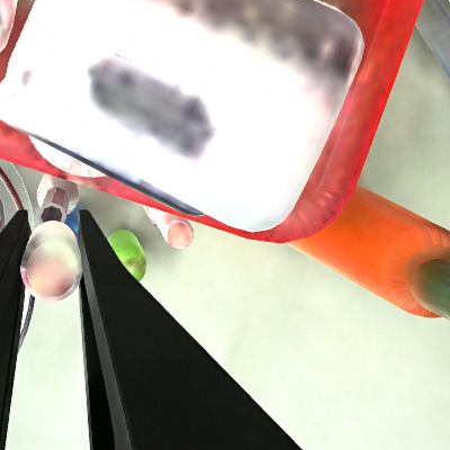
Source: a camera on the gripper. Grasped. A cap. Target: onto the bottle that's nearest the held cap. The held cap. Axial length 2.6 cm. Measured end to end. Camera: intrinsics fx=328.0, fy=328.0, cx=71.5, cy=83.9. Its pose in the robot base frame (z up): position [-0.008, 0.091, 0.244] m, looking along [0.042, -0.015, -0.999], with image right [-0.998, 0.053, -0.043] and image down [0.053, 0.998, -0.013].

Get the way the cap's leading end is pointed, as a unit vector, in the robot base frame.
[0.10, 0.23, -0.97]
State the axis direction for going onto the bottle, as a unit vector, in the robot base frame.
[0.00, 0.00, -1.00]
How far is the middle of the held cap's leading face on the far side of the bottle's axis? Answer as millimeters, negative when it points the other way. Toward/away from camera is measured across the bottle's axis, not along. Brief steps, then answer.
Leading end at (52, 246), bottle at (52, 216)
Gap along the axis ≈ 32.0 mm
Pushed straight on, it lands at (60, 211)
Its miss has a component of 7.3 px towards the camera
Scale that way ≈ 2.28 px/mm
Offset = 7.3 / 2.28 = 3.2 mm
=> -3.2
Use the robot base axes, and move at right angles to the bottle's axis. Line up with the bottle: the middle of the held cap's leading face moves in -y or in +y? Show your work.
Move right ≈ -2.9 mm, along [-0.96, 0.28, 0.00]
Move away from the camera ≈ 3.2 mm, along [0.28, 0.96, 0.00]
y: -2.9 × 0.28 + 3.2 × 0.96 = 2.3 mm
=> +y
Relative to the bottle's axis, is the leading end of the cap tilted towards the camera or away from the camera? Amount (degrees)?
Away, 14°
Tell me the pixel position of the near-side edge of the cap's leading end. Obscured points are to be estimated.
(58, 220)
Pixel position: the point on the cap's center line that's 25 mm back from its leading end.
(51, 267)
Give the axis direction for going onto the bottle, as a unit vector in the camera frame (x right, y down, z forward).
[0.04, 0.01, 1.00]
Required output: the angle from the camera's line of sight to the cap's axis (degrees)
12°
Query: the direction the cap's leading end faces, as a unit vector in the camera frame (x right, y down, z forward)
[-0.05, 0.25, 0.97]
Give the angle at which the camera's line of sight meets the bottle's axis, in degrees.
22°
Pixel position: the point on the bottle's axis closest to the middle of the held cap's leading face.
(42, 253)
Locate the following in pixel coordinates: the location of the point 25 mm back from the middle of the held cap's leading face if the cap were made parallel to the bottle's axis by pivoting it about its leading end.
(43, 291)
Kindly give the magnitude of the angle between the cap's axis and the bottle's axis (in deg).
15°
